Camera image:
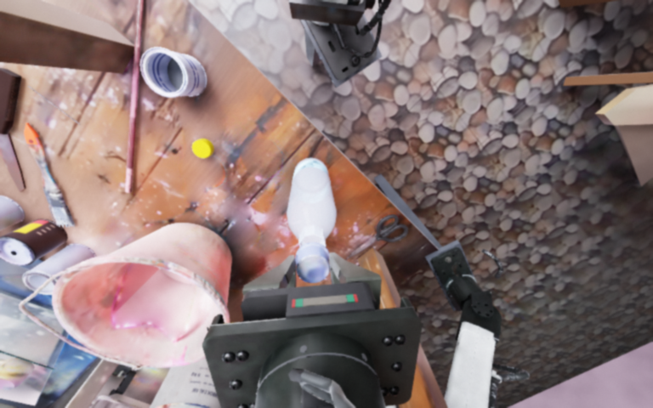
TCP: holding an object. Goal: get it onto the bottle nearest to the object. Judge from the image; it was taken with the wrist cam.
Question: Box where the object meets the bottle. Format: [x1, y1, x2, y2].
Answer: [260, 210, 360, 310]
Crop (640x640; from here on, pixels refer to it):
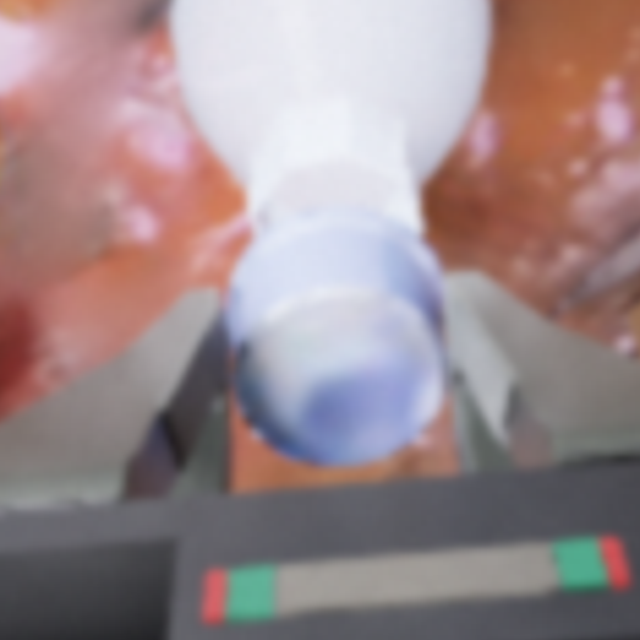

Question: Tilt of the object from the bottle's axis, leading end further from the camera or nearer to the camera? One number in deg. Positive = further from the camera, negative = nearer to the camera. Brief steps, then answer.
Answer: If it were straight, the object would be seen about 39° from end-on
It's seen about 33° from end-on
Its rear end leans 39 - 33 = 6° nearer to the camera, so its leading end points further from the camera
Final answer: 6

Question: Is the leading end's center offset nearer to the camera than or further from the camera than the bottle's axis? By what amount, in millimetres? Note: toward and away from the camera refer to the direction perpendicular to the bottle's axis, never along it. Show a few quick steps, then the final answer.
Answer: Leading end at (337, 302), bottle at (335, 222)
Gap along the axis ≈ 12.4 mm
Pushed straight on, it lands at (336, 252)
Its miss has a component of 29.4 px further from the camera
Scale that way ≈ 5.16 px/mm
Offset = 29.4 / 5.16 = 5.7 mm
Final answer: further, 5.7 mm

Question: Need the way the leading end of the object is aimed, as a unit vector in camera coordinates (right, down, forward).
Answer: [-0.08, -0.34, 0.94]
